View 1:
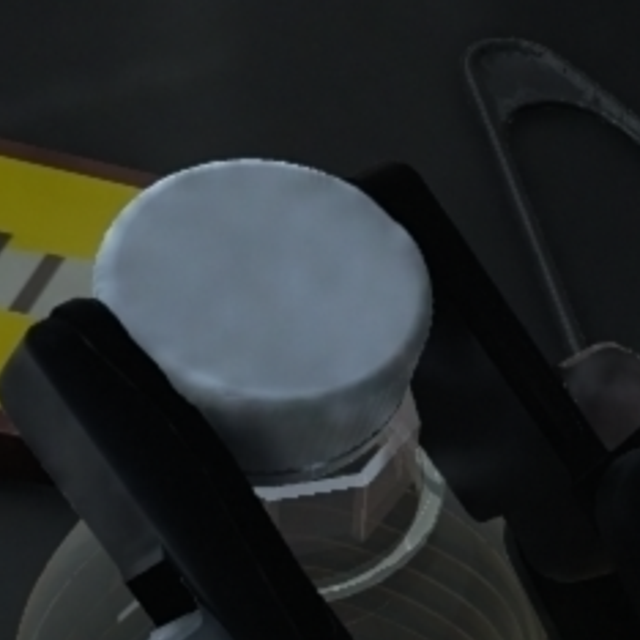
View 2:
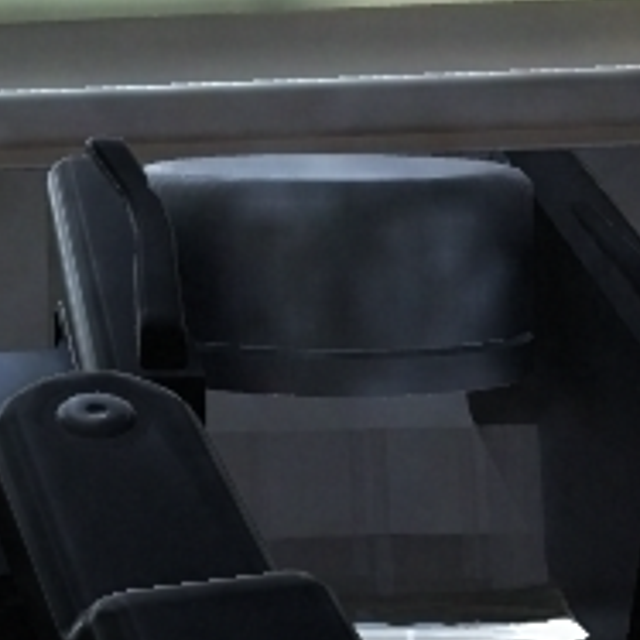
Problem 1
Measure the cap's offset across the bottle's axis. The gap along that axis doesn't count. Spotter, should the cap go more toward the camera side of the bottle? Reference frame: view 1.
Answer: Yes
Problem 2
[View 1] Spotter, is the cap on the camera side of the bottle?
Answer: No
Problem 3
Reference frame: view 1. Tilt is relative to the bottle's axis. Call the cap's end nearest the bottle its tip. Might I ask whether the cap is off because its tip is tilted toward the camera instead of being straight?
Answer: No
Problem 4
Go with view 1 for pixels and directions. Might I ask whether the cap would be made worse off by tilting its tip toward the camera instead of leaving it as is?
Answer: No
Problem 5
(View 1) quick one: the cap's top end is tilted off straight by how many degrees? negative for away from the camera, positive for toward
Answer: +8.3°
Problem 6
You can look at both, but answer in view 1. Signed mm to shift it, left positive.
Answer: -4 mm
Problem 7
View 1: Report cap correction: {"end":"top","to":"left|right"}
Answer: {"end":"top","to":"left"}
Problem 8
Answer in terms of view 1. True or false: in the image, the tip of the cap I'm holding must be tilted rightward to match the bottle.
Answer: True
